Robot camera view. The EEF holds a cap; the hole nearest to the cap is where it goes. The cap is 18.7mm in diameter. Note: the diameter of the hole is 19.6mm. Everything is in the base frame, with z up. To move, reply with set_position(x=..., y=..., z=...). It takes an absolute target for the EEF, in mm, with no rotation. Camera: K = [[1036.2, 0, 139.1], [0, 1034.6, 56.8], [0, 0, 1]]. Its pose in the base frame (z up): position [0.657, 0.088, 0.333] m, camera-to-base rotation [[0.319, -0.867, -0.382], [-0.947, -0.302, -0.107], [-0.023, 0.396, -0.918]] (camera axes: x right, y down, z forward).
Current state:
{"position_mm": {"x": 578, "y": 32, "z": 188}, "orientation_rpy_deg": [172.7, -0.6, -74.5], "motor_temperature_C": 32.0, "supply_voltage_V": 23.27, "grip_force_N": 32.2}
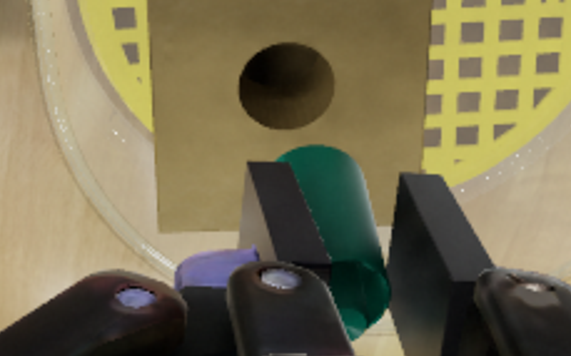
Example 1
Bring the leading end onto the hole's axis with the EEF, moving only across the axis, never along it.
set_position(x=584, y=36, z=188)
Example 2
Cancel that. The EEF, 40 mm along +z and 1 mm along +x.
set_position(x=579, y=32, z=228)
